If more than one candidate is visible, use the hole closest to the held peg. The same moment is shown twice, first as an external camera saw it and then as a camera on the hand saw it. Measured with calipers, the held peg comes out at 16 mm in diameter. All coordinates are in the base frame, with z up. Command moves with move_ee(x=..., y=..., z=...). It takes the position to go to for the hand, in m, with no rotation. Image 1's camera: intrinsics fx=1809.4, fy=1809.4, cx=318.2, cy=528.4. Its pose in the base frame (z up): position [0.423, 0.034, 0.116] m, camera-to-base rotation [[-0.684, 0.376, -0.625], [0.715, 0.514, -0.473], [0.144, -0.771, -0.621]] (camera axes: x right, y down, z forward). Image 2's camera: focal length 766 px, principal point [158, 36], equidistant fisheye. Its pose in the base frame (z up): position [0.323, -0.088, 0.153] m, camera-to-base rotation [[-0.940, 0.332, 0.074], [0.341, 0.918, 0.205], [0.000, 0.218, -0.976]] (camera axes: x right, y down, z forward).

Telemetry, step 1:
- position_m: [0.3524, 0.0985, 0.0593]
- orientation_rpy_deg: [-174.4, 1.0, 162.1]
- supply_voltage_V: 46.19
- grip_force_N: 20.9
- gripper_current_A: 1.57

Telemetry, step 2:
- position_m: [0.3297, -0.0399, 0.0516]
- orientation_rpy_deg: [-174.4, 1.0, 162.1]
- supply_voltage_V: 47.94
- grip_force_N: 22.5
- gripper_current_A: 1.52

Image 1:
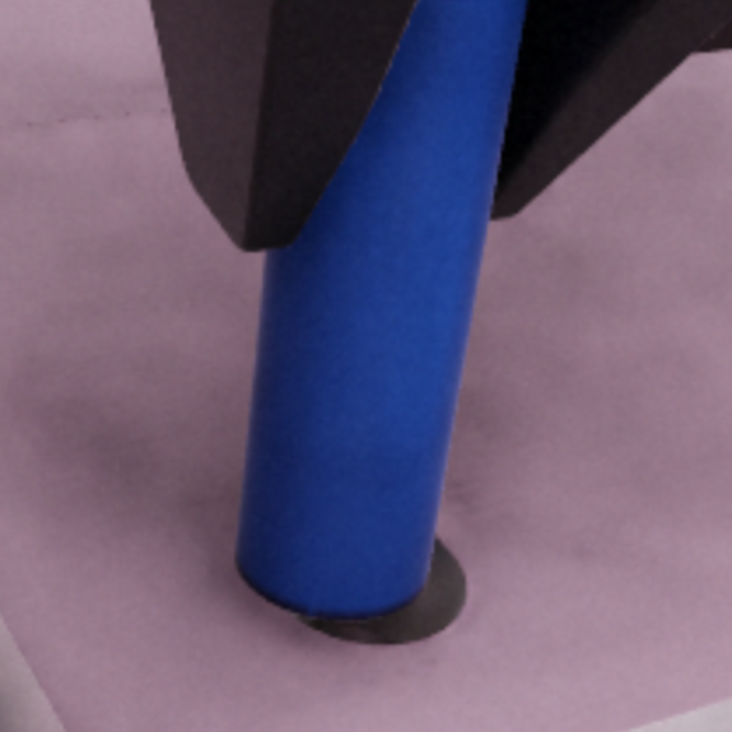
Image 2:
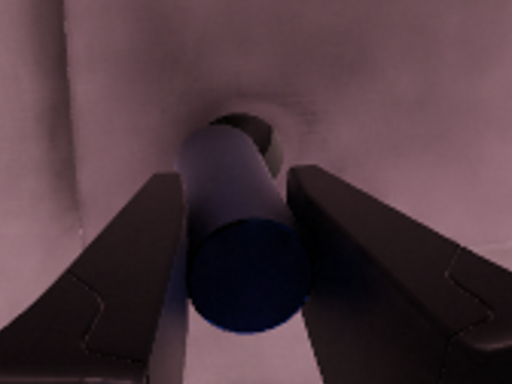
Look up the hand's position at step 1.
[0.3524, 0.0985, 0.0593]
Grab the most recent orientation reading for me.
[-174.4, 1.0, 162.1]
